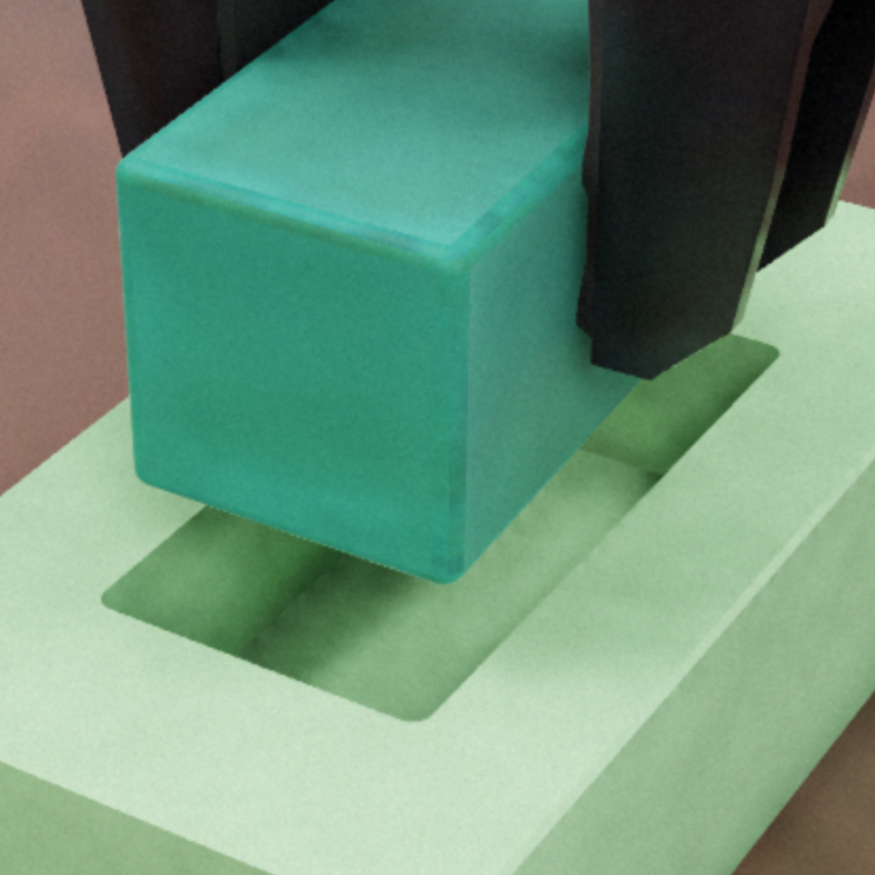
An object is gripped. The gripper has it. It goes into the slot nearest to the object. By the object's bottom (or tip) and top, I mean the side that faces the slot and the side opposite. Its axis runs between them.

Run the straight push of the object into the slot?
No. Twist the object 2° clockwise, as seen from its top. Shift the object 1.2 mm left and 5.8 mm toward the camera. Then guide it straight in.

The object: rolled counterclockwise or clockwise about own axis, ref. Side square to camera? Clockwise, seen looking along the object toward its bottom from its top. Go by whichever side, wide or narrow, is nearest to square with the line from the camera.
clockwise
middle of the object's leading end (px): [472, 354]
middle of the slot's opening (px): [459, 468]
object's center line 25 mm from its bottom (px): [478, 85]
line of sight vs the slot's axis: 57°
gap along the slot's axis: 7.5 mm
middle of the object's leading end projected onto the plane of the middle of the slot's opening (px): [473, 430]
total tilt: 1°
